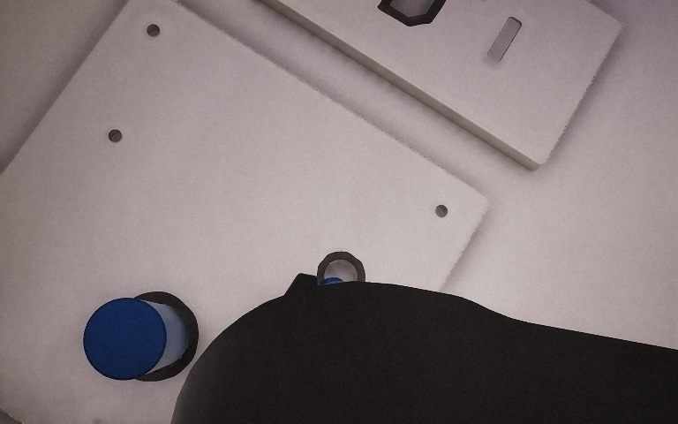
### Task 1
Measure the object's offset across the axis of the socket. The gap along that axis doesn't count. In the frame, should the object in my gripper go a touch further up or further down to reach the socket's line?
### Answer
up

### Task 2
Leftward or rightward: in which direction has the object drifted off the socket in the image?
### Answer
Leftward

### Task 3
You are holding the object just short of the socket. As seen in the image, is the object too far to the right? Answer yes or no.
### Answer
No

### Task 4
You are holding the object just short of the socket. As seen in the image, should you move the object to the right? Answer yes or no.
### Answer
Yes
